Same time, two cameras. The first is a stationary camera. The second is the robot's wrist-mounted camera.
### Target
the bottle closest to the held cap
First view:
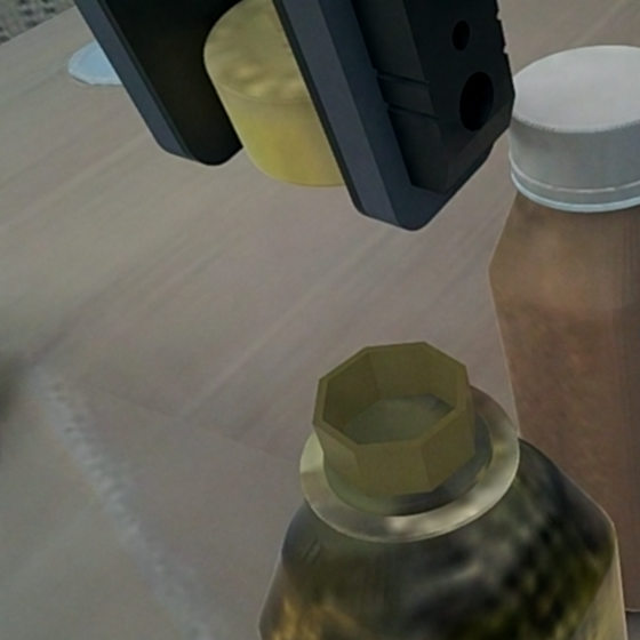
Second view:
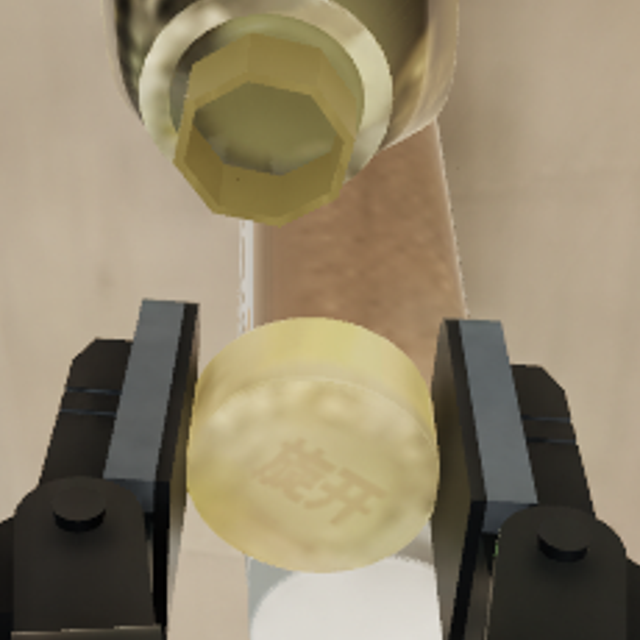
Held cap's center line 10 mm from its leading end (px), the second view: [308, 464]
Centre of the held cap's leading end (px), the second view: [310, 413]
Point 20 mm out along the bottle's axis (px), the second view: [254, 240]
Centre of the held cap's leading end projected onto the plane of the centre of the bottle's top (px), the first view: [403, 324]
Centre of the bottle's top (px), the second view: [263, 152]
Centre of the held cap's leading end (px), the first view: [353, 124]
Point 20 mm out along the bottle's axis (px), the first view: [362, 290]
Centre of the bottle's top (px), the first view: [391, 393]
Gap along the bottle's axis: 36.0 mm
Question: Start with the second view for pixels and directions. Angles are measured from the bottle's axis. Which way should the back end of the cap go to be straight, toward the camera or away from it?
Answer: Away from the camera, by 6°.
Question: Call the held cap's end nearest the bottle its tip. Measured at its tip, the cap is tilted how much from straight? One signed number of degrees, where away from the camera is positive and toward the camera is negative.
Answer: +6°
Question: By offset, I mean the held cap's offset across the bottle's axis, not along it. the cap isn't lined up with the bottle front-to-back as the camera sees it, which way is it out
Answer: back, away from the camera
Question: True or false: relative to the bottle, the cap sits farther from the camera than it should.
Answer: True
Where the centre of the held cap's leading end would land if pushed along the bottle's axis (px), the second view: [319, 239]
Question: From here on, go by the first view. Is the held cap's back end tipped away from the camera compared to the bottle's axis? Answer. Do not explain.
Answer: No
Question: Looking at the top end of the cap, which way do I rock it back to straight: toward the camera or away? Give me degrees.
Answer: Away from the camera, 4°
